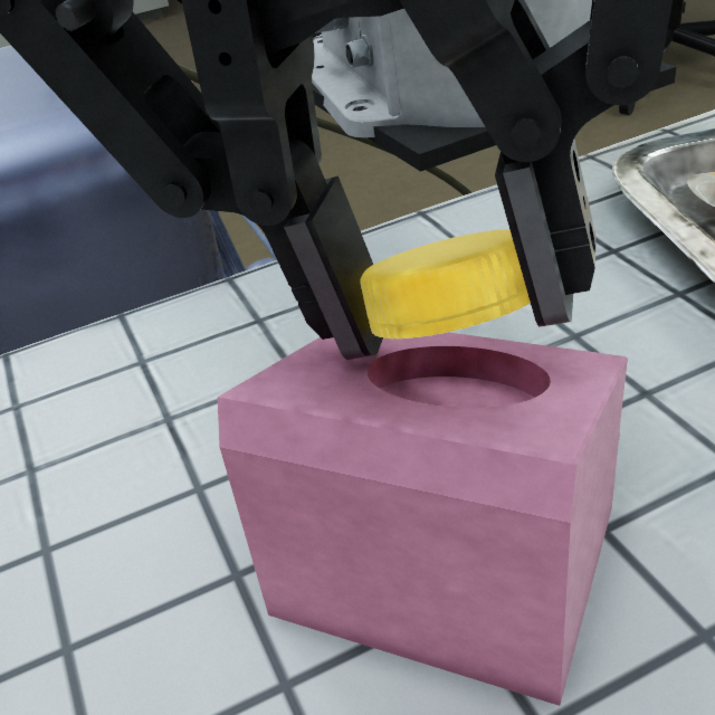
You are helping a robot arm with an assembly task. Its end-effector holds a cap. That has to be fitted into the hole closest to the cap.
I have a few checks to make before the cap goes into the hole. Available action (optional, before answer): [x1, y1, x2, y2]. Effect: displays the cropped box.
[230, 140, 600, 510]
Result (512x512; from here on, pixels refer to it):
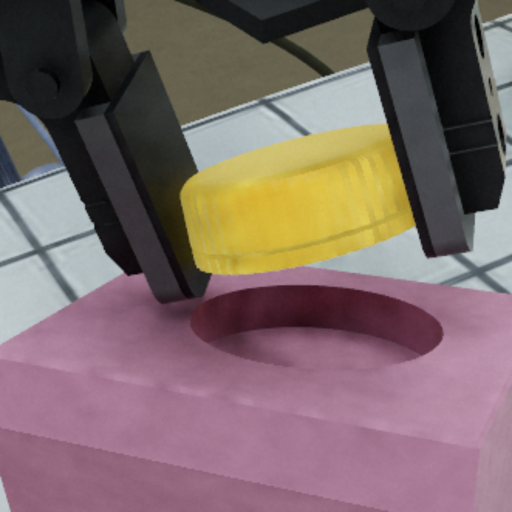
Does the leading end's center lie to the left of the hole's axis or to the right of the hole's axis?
left
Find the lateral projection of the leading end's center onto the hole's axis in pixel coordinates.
(319, 234)
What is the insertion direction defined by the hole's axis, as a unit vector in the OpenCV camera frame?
[-0.01, 0.95, 0.32]
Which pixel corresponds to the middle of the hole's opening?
(315, 323)
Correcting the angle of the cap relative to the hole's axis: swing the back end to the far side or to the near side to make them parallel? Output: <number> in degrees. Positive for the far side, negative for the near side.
-2
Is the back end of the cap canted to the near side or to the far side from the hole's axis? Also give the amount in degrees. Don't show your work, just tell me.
far side, 2 deg
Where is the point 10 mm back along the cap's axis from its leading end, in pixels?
(298, 176)
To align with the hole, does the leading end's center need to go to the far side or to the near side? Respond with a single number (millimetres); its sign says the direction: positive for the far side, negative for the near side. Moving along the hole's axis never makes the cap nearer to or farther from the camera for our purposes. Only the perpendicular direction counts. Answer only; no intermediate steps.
0
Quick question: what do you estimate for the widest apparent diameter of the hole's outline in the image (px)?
254 px
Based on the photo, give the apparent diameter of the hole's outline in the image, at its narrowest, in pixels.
84 px
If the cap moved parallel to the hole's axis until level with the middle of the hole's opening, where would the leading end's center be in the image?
(308, 323)
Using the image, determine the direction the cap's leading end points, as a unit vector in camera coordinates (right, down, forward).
[0.26, 0.94, 0.23]
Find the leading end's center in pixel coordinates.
(312, 234)
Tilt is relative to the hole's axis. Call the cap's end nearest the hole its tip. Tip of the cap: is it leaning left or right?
Right.
